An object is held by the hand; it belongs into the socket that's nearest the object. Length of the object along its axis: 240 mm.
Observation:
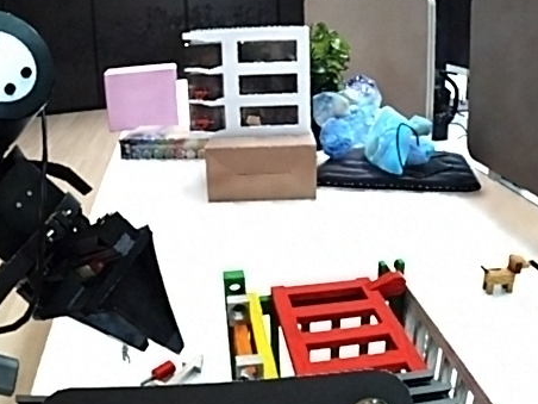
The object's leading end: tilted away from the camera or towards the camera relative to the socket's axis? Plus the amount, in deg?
Hard to tell from this view: somewhere between 25.0° towards and 5.0° away. I'd look again from closer, or from another side.
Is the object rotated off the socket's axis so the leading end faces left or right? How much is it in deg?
Can't tell exactly from this view: probably between 18.0° left and 12.0° right. A closer look or another angle would help.
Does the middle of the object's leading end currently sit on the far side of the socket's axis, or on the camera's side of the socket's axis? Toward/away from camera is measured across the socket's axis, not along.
Camera's side
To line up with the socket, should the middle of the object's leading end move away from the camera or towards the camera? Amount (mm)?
Away, 5.0 mm
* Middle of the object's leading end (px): x=243, y=372
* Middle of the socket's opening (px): x=250, y=374
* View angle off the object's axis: 42.7°
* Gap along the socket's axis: 3.7 mm
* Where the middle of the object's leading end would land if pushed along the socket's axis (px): x=242, y=368
